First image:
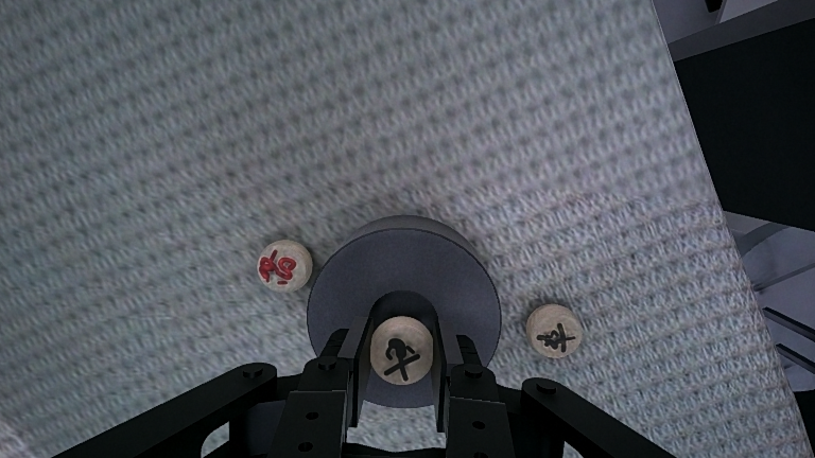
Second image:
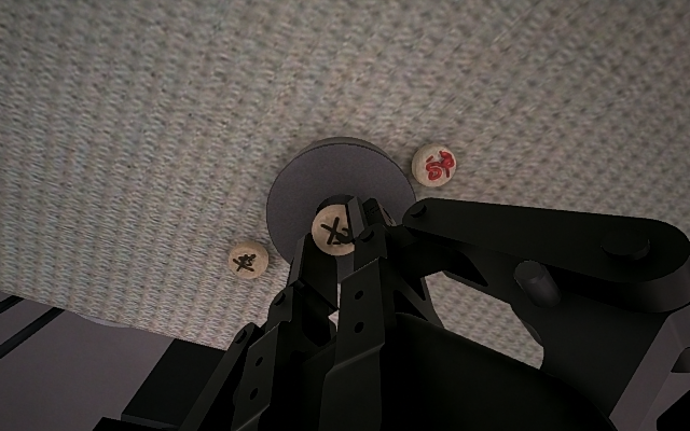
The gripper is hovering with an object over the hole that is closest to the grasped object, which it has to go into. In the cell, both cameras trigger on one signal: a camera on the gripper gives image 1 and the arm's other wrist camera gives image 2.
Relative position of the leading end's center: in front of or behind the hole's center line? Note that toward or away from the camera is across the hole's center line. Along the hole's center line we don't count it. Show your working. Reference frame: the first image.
The first image: leading end at (402, 343), hole at (403, 323)
The second image: leading end at (337, 225), hole at (342, 220)
Let g be the gap along the axis, d the offset away from the first image's camera, and s the offset to the right in the first image
s ≈ 0.5 mm
In the first image it looks 7.9 mm out along the axis: 0.44 g + 0.9 d = 7.9
In the second image it looks 2.3 mm out along the axis: 0.38 g - 0.74 d + 0.55 s = 2.3
Solving: g = 11.5 mm, d = 3.2 mm
Answer: Behind

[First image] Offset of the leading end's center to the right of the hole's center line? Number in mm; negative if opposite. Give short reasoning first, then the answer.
Leading end at (402, 343), hole at (403, 323)
Gap along the axis ≈ 11.5 mm
Pushed straight in, it lands at (403, 330)
Its miss has a component of 1.1 px to the right
Scale that way ≈ 2.36 px/mm
Offset = 1.1 / 2.36 = 0.5 mm
Answer: +0.5

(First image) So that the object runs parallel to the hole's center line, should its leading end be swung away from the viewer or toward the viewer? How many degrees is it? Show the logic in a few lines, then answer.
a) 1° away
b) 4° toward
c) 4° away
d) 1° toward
Leading end at (402, 343)
10 mm back along its center line: (401, 355)
If it were straight, that would be at (401, 357)
The difference has a component of 1.8 px toward the viewer
At about 2.43 px/mm, that's 1.8 / 2.43 = 0.7 mm
Its rear end leans asin(0.7 / 10) = 4° that way, so its leading end points away from the viewer
Answer: b
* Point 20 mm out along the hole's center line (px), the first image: (400, 347)
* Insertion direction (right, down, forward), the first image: [0.04, -0.22, 0.98]
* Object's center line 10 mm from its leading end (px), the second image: (338, 234)
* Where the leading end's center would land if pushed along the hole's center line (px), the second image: (337, 216)

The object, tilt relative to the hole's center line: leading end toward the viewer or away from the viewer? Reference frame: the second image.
Toward

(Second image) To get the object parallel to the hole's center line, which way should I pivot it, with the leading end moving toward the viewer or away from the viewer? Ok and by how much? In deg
Away, 4°

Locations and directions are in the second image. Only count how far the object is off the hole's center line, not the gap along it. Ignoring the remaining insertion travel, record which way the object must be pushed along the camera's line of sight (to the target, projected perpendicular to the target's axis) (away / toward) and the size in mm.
Away, 2.2 mm

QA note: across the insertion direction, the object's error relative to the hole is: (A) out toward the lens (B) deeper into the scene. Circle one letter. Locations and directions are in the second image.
A
